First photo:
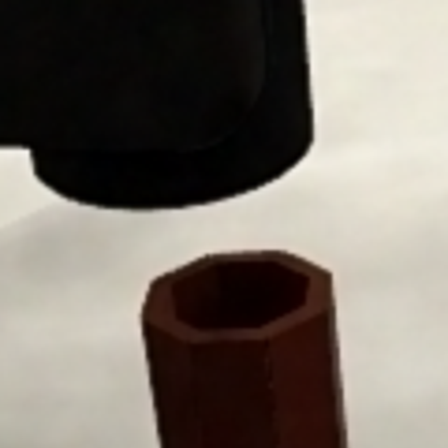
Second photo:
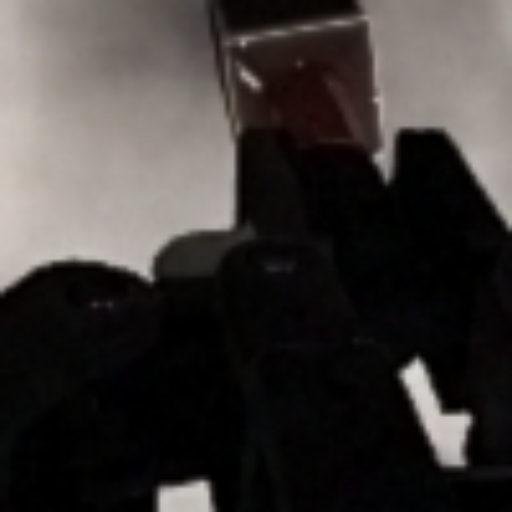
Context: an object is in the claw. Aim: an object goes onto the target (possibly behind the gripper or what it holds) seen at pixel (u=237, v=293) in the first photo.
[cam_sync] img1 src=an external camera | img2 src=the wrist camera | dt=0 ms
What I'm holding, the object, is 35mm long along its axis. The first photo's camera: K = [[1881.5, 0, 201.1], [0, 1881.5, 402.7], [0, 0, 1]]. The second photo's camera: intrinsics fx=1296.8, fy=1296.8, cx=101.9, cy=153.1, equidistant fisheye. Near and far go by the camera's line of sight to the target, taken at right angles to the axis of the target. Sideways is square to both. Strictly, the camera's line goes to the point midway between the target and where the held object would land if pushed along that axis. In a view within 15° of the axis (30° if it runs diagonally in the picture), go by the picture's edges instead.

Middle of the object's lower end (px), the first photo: (173, 149)
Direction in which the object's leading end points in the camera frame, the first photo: [0.10, 0.85, 0.52]
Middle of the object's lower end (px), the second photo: (327, 197)
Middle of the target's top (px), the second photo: (338, 176)
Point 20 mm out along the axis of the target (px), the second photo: (361, 234)
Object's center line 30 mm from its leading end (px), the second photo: (364, 302)
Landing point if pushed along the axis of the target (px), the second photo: (316, 165)
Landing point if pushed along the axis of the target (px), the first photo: (196, 320)

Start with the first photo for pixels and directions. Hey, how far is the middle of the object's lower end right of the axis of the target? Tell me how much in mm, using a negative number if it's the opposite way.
-2.8

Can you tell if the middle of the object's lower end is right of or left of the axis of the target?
Left

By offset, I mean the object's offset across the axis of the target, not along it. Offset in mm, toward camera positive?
2.8 mm

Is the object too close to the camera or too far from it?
Too close

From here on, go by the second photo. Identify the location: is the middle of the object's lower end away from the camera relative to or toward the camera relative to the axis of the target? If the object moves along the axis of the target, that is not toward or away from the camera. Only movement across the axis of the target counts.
Toward

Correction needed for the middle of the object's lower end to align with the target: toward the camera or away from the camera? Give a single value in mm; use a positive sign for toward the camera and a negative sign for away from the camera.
-3.1
